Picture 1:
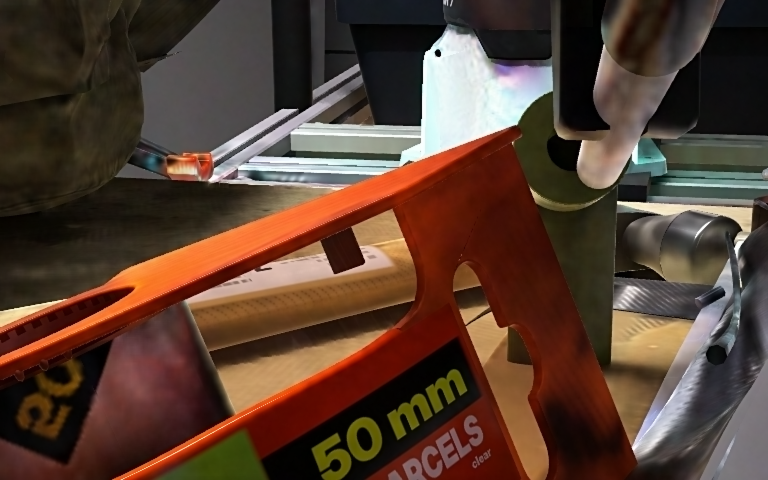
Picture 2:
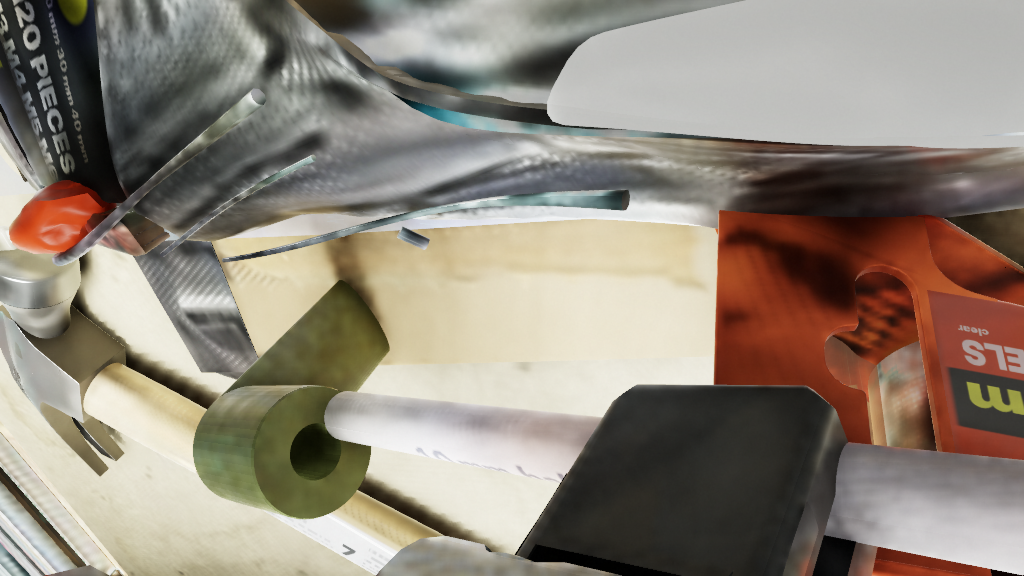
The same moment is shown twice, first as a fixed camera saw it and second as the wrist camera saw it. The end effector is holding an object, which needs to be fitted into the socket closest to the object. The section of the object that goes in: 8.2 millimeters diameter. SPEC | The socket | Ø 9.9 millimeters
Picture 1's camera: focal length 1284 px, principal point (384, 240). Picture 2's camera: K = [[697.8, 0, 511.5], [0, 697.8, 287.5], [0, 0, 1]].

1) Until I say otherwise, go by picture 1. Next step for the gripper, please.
Swing the object's tail end 2° to the right, pivoting on its leading end. Move the object 4 mm to the left and 5 mm toward the top of the picture. Then guide it straight in.
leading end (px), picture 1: (598, 167)
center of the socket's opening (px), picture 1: (572, 145)
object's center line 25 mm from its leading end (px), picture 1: (604, 151)
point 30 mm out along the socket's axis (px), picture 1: (584, 128)
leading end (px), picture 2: (344, 415)
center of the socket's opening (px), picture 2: (316, 451)
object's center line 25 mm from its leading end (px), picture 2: (436, 428)
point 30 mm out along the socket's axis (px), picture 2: (419, 465)
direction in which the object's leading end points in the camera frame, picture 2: [-0.70, 0.05, 0.71]
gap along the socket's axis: 8 mm
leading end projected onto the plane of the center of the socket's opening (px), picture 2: (321, 414)
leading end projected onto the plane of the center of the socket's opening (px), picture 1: (595, 170)
